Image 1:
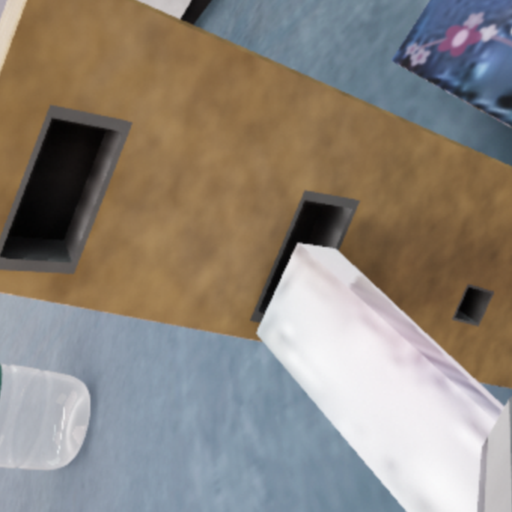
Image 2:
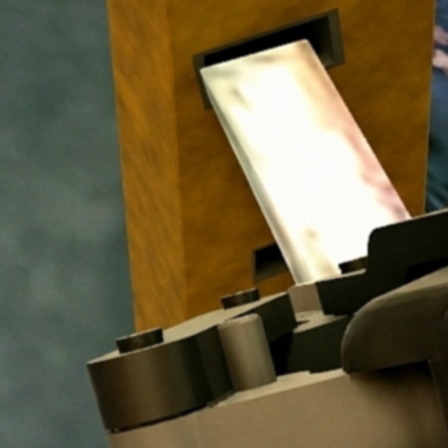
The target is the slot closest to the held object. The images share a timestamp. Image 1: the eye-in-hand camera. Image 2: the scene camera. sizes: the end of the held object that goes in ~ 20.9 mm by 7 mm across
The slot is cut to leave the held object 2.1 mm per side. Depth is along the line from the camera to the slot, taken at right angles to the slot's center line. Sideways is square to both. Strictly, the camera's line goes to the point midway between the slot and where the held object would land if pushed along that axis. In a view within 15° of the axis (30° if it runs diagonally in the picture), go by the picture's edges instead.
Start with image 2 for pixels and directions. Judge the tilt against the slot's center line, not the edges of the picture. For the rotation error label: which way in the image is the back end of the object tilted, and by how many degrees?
Left, 8°

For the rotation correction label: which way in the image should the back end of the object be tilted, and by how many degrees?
Right, 8°

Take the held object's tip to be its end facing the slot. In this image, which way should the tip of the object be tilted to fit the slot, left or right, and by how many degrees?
Left, 8 degrees

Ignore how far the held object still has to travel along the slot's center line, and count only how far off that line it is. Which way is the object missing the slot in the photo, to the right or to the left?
It's missing it to the left.

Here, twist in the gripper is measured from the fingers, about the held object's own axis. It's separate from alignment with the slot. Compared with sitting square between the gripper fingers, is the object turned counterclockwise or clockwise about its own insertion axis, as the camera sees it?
Counterclockwise

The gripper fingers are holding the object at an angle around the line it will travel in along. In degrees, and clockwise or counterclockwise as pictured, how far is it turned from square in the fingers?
2 degrees, counterclockwise

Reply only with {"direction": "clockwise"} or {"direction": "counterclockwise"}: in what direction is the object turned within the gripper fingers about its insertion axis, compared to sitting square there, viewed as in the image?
{"direction": "counterclockwise"}

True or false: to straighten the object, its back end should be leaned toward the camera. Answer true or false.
true

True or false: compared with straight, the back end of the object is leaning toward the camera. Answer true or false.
false

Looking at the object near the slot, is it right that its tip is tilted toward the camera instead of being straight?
Yes

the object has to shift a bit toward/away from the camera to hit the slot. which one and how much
away, 5.2 mm

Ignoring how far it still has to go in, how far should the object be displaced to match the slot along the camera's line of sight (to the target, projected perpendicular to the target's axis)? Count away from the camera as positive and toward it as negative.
+5.2 mm

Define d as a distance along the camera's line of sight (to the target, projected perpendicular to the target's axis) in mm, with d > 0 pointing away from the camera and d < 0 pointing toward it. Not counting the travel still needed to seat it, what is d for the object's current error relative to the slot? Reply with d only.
-5.2
